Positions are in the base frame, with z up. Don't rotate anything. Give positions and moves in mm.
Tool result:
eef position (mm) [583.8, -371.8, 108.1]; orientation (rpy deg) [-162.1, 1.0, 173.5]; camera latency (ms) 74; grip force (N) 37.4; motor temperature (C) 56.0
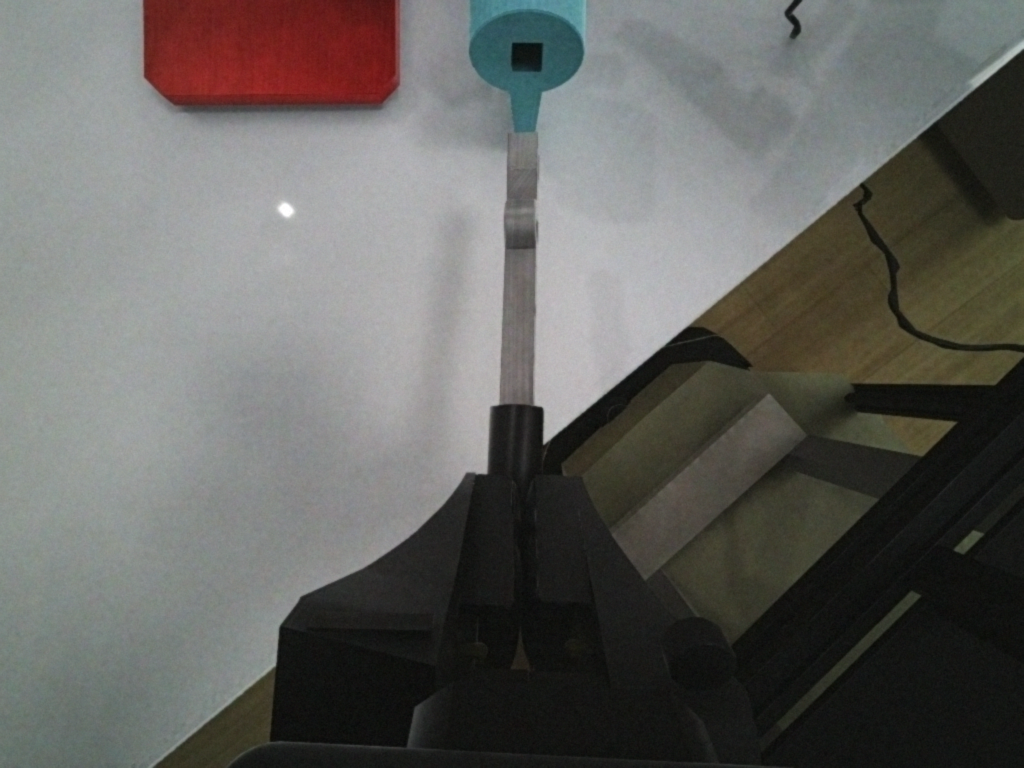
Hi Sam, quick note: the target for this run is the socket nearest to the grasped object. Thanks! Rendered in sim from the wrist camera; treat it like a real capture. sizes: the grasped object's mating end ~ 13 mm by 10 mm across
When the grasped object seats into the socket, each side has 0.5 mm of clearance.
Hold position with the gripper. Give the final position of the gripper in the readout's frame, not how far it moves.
[583.8, -371.8, 108.1]
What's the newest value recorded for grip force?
37.4 N
